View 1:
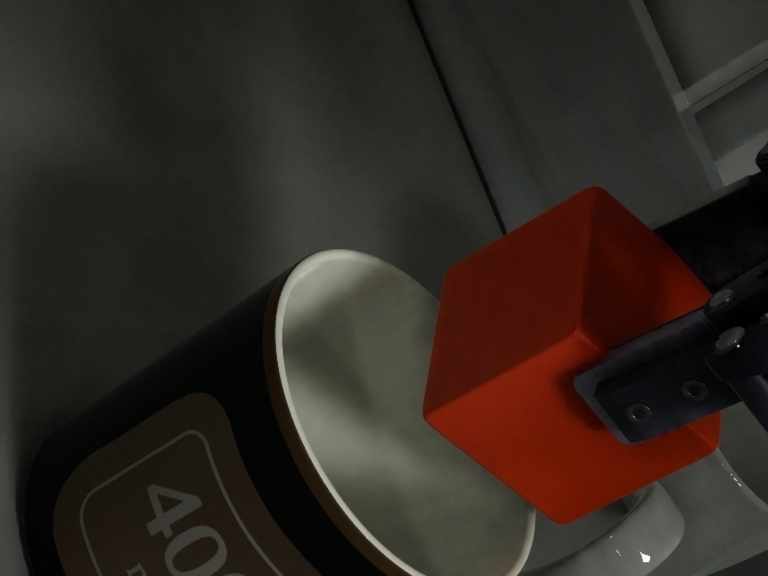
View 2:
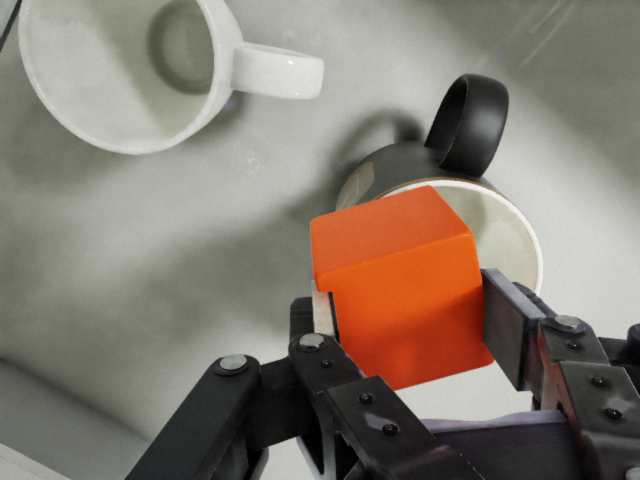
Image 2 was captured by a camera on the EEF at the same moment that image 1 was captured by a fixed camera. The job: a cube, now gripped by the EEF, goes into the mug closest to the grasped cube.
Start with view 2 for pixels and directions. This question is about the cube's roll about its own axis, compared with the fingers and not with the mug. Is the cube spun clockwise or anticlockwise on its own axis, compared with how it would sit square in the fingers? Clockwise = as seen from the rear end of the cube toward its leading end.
anticlockwise

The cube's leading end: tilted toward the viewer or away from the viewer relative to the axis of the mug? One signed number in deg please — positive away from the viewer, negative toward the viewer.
-2

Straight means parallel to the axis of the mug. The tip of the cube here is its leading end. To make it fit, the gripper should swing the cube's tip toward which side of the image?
Right

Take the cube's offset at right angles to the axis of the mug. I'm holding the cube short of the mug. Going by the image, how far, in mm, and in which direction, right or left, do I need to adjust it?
16.7 mm, right

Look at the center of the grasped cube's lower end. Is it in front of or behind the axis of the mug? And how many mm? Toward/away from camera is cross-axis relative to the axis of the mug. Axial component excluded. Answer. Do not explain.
in front, 22.0 mm

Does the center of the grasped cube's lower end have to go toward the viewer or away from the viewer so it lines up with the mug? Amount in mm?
away, 22.0 mm
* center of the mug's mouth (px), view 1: (411,417)
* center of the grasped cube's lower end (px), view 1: (501,398)
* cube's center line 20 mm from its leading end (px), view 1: (562,365)
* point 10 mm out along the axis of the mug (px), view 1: (442,399)
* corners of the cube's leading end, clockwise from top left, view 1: (443,268), (578,379), (560,529), (417,418)
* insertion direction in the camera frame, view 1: [-0.73, 0.45, 0.51]
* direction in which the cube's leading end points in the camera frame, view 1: [-0.70, 0.41, 0.58]
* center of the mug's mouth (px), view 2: (434,282)
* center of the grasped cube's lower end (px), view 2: (384,256)
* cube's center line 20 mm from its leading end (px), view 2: (393,279)
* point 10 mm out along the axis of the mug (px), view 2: (439,293)
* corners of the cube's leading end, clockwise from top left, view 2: (308,218), (430,182), (454,292), (342,323)
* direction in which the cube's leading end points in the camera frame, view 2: [-0.05, -0.38, 0.92]
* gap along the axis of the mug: 8.6 mm
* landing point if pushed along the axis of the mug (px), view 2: (382,248)
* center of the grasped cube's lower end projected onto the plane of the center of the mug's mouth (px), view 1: (474,413)

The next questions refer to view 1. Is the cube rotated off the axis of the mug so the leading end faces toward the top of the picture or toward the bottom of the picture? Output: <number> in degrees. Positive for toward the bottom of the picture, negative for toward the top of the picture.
-1

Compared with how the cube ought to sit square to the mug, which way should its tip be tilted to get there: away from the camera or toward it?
Toward it

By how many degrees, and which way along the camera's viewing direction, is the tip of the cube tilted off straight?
5° away from the camera
